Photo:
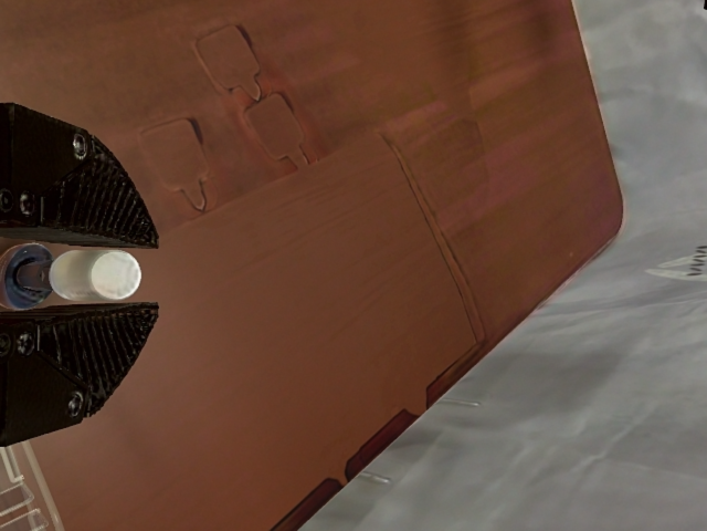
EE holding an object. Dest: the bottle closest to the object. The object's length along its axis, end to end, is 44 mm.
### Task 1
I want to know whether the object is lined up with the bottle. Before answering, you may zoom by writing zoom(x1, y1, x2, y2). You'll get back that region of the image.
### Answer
zoom(0, 210, 150, 360)
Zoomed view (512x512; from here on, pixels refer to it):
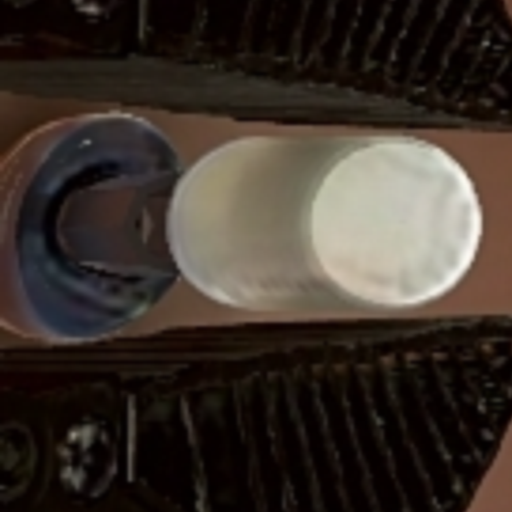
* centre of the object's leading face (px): [260, 223]
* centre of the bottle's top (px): [182, 223]

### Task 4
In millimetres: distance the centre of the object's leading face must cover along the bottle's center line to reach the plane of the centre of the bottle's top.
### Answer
Unclear from nearly end-on: probably 33 to 61 mm. A look from the side would settle it.
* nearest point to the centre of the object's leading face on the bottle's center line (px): [305, 219]
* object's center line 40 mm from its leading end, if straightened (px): [385, 219]
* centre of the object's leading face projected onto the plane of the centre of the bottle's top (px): [143, 226]

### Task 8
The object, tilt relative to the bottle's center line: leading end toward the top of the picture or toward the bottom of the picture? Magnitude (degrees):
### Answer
up, 1 degree

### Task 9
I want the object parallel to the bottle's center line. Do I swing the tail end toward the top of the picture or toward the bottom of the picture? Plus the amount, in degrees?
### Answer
up, 1 degree

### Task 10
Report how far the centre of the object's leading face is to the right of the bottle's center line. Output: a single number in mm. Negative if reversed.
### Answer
-4.3
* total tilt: 1 degree
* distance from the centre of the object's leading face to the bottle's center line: 4.3 mm
